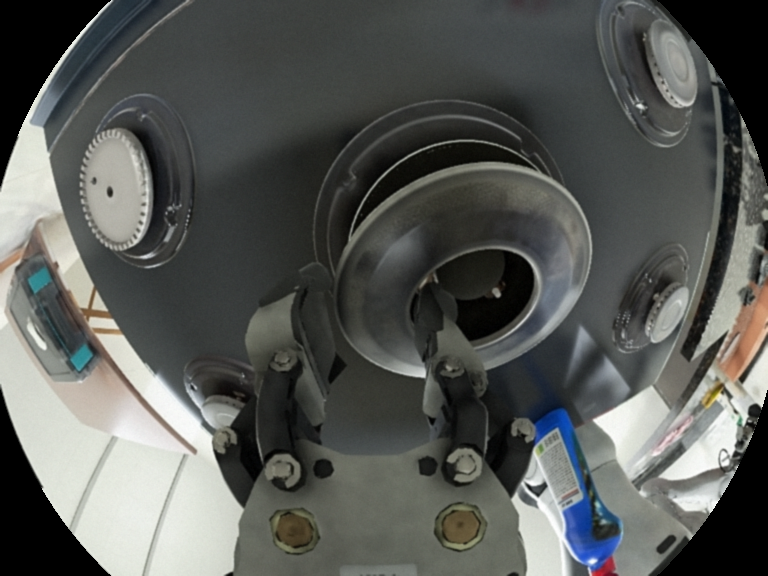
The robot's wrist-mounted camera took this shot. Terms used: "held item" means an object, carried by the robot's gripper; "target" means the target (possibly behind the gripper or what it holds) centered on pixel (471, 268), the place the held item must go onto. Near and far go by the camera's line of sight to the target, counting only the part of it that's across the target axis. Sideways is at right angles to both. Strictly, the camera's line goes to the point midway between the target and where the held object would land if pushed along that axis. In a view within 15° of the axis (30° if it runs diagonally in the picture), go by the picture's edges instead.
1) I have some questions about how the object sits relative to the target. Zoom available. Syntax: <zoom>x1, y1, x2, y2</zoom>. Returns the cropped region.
<zoom>240, 70, 580, 410</zoom>
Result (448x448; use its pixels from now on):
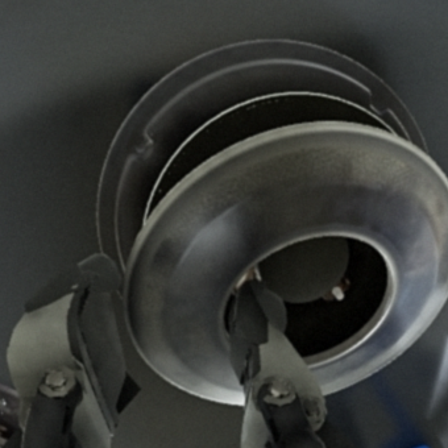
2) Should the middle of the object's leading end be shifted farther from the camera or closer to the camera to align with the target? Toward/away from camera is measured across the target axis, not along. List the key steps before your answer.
Leading end at [309, 304], target at [305, 261]
Gap along the axis ≈ 20.3 mm
Pushed straight on, it lands at [295, 279]
Its miss has a component of 9.0 px farther from the camera
Scale that way ≈ 2.03 px/mm
Offset = 9.0 / 2.03 = 4.4 mm
=> Closer
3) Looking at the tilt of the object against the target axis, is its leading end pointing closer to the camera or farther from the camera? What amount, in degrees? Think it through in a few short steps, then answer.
Leading end at [309, 304]
10 mm back along its center line: [317, 323]
If it were straight, that would be at [317, 319]
The difference has a component of 4.0 px farther from the camera
At about 2.14 px/mm, that's 4.0 / 2.14 = 1.9 mm
Its rear end leans asin(1.9 / 10) = 11° that way, so its leading end points closer to the camera
=> Closer, 11°
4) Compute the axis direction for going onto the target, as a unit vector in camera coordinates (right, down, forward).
[-0.02, -0.48, 0.87]
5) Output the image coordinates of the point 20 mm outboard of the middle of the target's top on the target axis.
[321, 284]
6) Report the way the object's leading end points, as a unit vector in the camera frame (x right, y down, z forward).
[-0.05, -0.65, 0.76]
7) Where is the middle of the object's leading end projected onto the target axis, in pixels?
[321, 285]
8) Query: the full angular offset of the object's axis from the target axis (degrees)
12°
